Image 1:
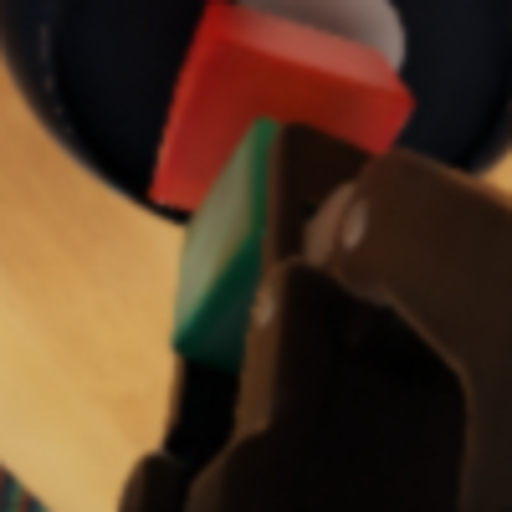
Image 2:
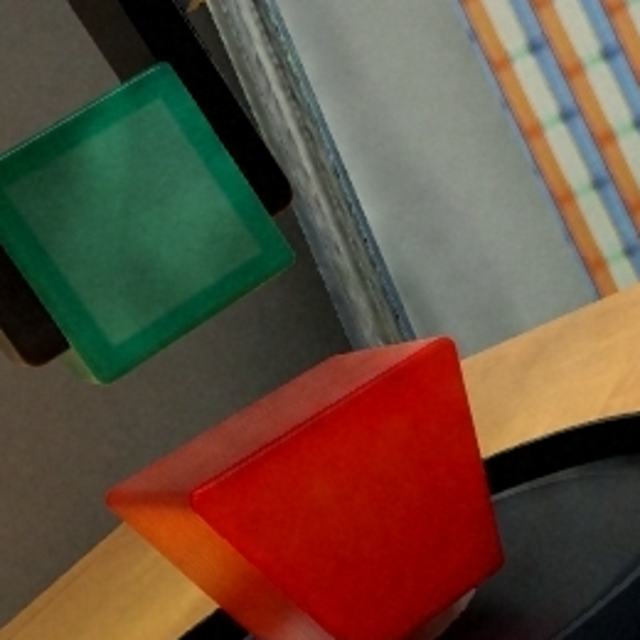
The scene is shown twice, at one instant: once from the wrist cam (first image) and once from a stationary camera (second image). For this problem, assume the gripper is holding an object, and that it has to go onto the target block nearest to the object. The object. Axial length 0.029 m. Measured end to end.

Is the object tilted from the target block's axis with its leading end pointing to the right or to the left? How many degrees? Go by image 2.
Right, 5°
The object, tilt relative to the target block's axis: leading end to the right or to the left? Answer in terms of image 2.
Right
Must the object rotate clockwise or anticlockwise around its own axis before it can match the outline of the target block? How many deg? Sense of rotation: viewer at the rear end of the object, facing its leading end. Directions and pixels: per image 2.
Anticlockwise, 9°
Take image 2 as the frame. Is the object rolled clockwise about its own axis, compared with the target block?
Yes
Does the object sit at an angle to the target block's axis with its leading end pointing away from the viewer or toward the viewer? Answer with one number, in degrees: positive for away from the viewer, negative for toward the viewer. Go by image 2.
1
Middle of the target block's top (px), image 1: (276,157)
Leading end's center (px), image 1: (290,204)
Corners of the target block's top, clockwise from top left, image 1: (210,40), (416,104), (332,253), (147,201)
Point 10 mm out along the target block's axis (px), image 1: (274,193)
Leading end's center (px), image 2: (185,324)
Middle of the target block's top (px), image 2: (270,415)
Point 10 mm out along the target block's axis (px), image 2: (233,349)
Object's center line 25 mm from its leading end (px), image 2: (72,159)
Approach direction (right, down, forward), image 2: [0.44, 0.87, 0.21]
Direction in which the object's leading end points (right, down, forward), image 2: [0.50, 0.83, 0.25]
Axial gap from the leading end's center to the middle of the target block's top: 16 mm
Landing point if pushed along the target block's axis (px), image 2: (245,428)
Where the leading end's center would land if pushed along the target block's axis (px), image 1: (291,147)
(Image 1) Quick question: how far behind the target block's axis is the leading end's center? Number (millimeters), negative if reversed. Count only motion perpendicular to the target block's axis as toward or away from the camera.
-3
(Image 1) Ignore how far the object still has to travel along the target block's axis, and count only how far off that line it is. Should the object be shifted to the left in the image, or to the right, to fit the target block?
It should be shifted to the left.
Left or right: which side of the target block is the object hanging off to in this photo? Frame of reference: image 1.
right
